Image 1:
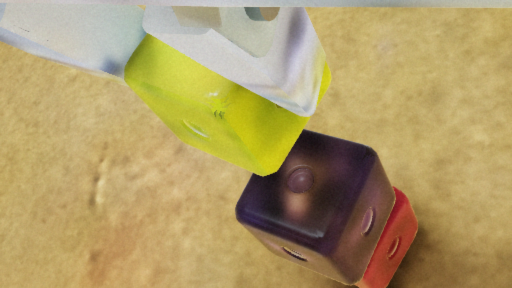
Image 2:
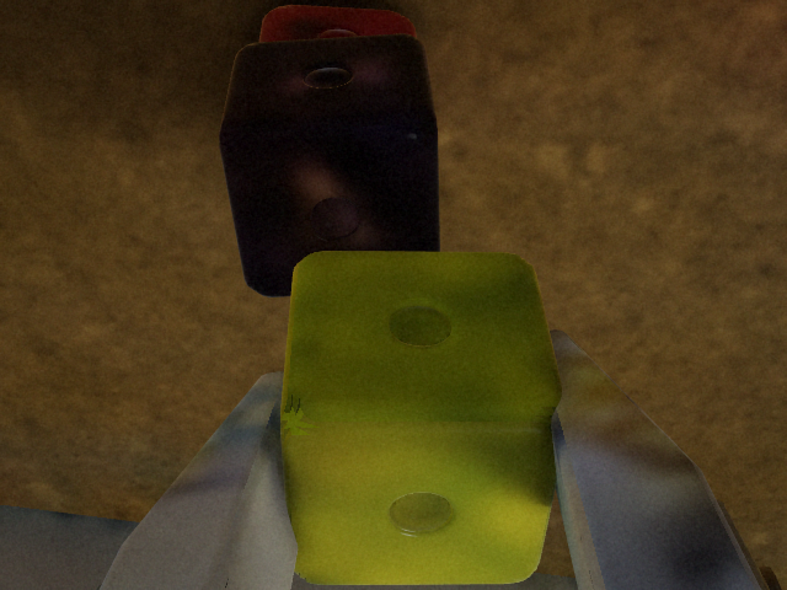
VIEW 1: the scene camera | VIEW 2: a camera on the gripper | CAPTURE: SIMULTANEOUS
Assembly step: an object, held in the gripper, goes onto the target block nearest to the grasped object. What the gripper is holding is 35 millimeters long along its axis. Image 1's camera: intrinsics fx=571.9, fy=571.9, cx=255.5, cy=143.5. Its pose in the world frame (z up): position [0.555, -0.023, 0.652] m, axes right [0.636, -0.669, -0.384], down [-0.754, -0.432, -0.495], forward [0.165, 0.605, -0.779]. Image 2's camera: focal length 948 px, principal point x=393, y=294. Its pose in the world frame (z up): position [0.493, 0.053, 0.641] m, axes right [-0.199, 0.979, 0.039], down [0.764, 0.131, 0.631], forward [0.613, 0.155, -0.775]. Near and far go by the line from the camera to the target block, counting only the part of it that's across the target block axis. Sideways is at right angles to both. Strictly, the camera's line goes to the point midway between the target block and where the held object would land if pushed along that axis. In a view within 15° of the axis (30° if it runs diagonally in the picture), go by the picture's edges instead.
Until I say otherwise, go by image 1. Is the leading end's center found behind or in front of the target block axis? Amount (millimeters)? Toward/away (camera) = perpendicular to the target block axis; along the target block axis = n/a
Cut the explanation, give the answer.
Behind, 14.0 mm
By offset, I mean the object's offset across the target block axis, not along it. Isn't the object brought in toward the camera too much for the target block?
No
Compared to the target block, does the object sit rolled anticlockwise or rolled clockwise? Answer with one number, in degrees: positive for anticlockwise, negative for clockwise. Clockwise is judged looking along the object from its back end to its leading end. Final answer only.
-4
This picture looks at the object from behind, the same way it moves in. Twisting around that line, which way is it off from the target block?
Clockwise.
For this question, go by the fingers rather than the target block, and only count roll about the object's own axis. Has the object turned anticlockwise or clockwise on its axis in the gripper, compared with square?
Clockwise
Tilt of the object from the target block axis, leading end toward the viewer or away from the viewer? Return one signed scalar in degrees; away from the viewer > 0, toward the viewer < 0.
0
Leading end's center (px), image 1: x=256, y=112
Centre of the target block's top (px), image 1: x=300, y=180
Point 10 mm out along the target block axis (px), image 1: x=288, y=164
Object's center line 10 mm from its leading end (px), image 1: x=243, y=92
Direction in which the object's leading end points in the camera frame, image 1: [0.37, 0.50, 0.78]
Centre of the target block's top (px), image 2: x=335, y=219
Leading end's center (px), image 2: x=409, y=332
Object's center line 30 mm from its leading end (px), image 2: x=418, y=482
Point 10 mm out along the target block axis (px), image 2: x=335, y=254
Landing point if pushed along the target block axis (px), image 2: x=403, y=255
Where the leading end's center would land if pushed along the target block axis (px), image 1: x=281, y=147
